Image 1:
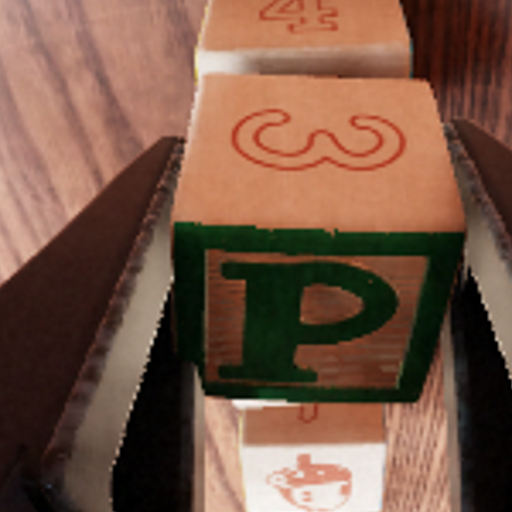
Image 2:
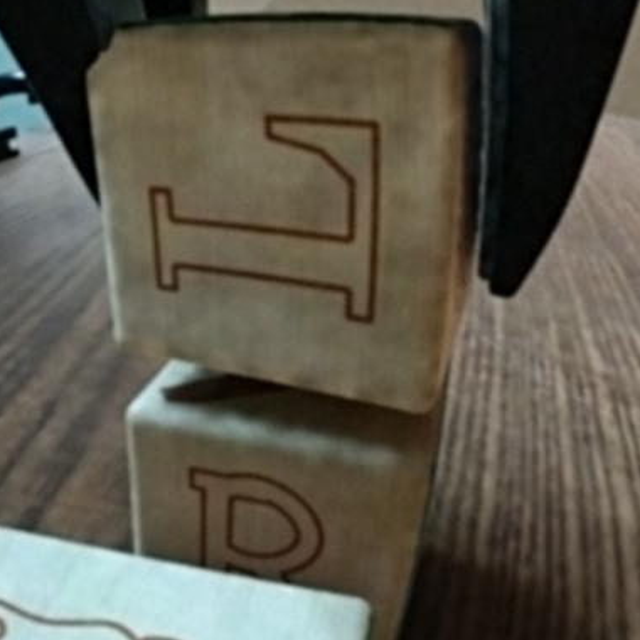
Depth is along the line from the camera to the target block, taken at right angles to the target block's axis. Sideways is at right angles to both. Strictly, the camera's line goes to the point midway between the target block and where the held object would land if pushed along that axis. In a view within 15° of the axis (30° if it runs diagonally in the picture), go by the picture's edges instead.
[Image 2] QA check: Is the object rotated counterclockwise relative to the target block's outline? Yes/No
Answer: No
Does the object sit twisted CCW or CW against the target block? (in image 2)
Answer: It sits twisted 5° CW.
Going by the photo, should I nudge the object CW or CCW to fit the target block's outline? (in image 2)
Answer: Nudge it 5° CCW.
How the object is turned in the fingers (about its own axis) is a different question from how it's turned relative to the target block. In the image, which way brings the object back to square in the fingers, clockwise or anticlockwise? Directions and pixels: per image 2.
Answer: anticlockwise
